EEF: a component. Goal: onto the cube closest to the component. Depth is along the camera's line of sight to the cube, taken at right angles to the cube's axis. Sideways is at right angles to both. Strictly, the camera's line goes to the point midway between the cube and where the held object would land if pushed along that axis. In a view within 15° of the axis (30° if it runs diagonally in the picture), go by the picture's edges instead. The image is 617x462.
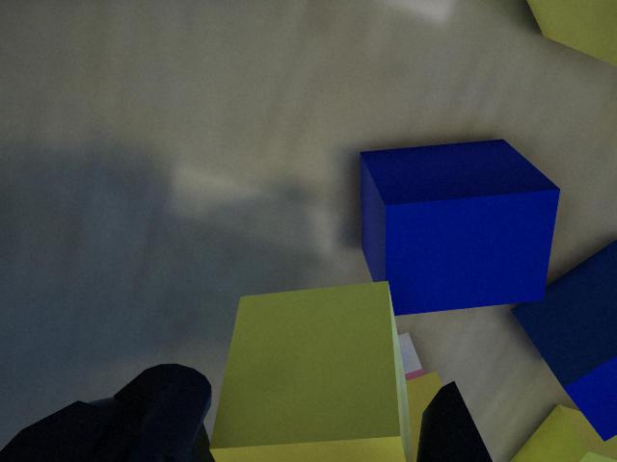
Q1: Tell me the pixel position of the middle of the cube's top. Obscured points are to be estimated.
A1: (468, 255)
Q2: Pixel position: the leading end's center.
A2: (327, 341)
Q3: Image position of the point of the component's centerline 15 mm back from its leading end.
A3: (324, 405)
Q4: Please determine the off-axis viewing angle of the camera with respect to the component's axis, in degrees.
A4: 48
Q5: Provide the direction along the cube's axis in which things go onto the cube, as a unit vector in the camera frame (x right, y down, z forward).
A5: [-0.09, -0.47, 0.88]
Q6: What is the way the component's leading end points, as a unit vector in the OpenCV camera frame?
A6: [0.06, -0.61, 0.79]
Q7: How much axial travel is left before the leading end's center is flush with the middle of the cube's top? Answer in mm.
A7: 12.0 mm
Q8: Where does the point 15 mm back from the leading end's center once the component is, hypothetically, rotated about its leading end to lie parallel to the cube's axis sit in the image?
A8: (337, 396)
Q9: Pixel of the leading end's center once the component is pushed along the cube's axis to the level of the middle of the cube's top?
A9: (320, 305)
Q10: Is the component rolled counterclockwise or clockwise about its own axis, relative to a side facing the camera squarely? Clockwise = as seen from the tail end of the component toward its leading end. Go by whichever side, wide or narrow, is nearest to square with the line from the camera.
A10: counterclockwise
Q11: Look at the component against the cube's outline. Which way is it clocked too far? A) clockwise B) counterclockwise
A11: B
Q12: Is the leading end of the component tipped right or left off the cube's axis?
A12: right
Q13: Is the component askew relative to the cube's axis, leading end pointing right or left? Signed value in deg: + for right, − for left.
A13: 12
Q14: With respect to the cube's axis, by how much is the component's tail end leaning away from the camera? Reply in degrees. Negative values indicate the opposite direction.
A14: 5
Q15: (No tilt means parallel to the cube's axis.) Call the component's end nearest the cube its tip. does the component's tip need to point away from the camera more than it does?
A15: yes
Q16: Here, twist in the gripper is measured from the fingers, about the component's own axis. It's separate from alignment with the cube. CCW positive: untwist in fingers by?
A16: -6°
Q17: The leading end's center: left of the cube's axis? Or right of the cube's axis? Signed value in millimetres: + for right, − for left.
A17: -32.8
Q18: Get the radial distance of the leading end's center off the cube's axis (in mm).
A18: 32.8
